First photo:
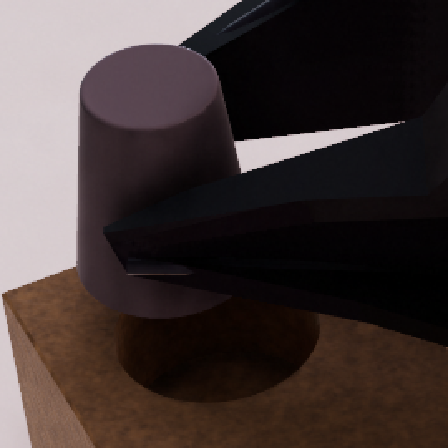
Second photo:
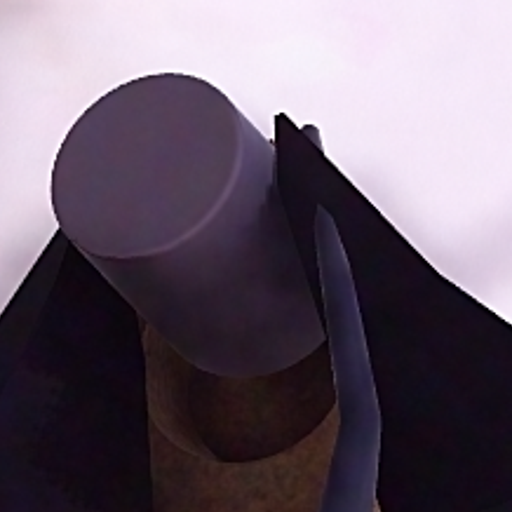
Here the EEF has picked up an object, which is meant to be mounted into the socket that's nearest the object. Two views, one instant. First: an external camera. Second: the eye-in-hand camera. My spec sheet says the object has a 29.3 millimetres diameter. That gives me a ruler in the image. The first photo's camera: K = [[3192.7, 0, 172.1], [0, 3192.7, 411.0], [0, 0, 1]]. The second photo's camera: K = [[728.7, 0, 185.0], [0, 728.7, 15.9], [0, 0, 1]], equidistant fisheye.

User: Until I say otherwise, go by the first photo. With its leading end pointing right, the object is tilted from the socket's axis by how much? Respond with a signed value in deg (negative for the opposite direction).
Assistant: -1

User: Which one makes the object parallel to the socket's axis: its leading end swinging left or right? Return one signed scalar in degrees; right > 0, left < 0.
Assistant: +1

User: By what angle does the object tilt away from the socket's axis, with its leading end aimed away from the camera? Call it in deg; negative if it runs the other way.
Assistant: 0

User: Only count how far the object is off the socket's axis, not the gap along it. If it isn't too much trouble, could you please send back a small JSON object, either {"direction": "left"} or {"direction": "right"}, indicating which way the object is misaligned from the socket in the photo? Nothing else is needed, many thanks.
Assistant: {"direction": "left"}

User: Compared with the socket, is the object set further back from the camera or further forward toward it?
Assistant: Further back

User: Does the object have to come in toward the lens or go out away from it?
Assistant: in
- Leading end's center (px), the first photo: [167, 256]
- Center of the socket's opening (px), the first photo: [216, 330]
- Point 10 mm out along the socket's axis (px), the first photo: [210, 284]
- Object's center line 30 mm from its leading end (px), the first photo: [151, 109]
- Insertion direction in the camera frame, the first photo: [0.11, 0.72, 0.69]
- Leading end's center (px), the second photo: [249, 275]
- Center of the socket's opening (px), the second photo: [239, 353]
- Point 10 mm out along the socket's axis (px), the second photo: [215, 335]
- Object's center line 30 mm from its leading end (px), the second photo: [159, 180]
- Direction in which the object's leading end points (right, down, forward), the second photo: [0.38, 0.61, 0.69]
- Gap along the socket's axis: 11 mm
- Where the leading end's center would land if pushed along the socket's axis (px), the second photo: [272, 300]
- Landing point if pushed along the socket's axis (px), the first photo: [174, 305]
